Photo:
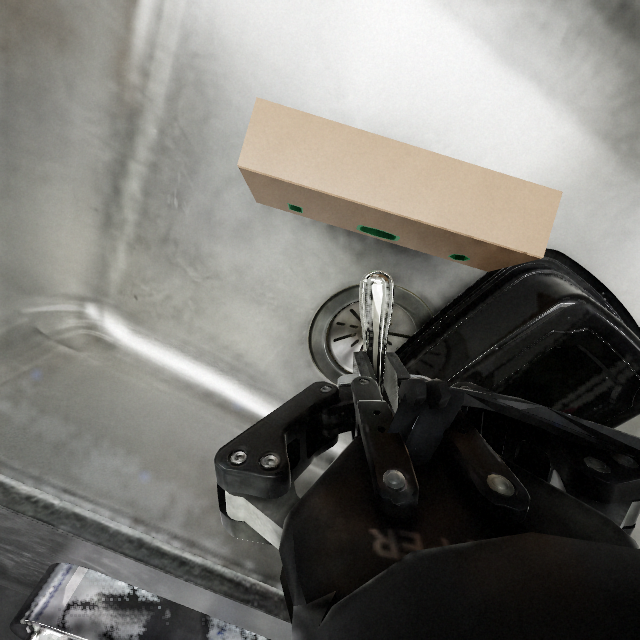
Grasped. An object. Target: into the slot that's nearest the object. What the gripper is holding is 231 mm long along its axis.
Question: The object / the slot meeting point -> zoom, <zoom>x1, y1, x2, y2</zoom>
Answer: <zoom>270, 190, 470, 390</zoom>
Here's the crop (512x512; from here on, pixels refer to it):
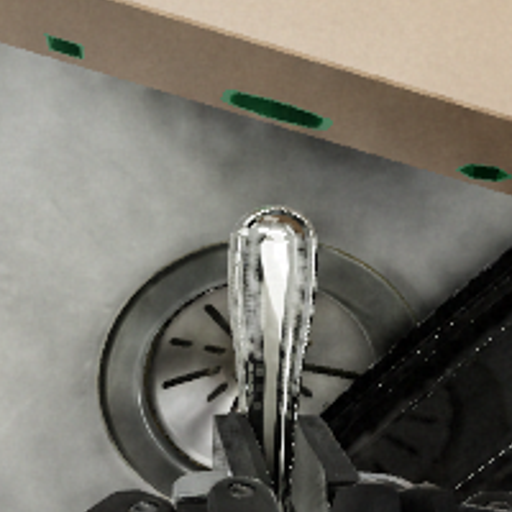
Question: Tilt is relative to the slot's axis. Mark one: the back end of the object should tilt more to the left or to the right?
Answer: left
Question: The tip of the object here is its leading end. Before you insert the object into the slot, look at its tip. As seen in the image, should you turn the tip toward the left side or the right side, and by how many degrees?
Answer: The right side, 15 degrees
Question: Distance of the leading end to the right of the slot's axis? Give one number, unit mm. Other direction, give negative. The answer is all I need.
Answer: 5.6
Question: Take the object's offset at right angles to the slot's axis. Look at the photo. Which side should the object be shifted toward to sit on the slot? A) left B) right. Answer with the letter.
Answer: A
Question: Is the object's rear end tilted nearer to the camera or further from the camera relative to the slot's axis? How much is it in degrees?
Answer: 8 degrees further
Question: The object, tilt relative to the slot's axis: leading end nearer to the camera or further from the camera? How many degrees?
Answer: 8 degrees nearer
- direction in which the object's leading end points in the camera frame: [0.01, -0.99, -0.11]
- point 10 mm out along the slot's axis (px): (263, 152)
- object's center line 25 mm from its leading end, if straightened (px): (244, 307)
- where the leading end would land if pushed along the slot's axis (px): (298, 122)
